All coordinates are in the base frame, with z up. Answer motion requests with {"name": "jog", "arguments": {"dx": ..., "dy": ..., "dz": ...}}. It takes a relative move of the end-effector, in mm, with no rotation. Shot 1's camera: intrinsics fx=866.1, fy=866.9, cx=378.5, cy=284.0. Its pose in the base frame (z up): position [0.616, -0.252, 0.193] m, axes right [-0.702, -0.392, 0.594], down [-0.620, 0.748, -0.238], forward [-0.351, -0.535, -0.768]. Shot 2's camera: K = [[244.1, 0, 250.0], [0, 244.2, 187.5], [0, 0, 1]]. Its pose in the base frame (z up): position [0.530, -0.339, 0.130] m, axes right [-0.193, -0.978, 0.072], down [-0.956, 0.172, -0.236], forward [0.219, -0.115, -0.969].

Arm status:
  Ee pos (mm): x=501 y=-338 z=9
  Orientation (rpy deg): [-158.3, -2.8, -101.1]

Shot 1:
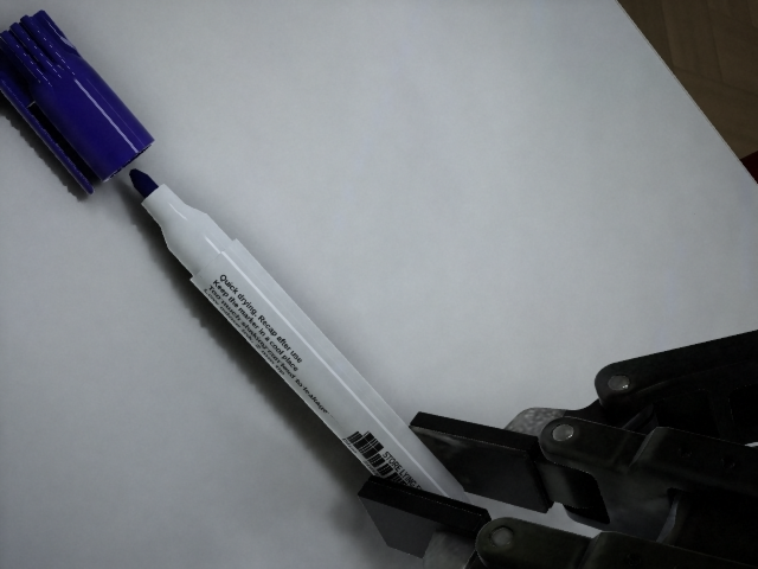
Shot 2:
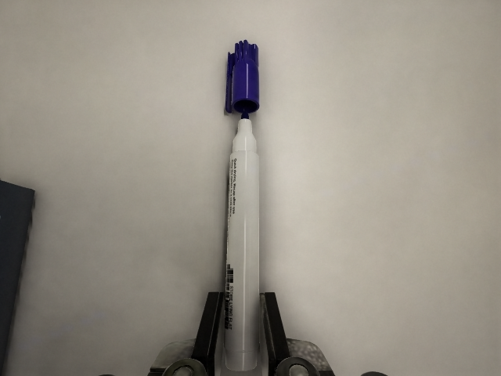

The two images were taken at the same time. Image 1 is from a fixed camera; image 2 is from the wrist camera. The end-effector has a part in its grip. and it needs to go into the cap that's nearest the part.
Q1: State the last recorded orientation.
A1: [-158.3, -2.8, -101.1]
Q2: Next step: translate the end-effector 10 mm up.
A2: {"name": "jog", "arguments": {"dx": 0, "dy": 0, "dz": 10}}
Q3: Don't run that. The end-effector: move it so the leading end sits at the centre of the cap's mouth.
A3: {"name": "jog", "arguments": {"dx": 1, "dy": 0, "dz": 2}}
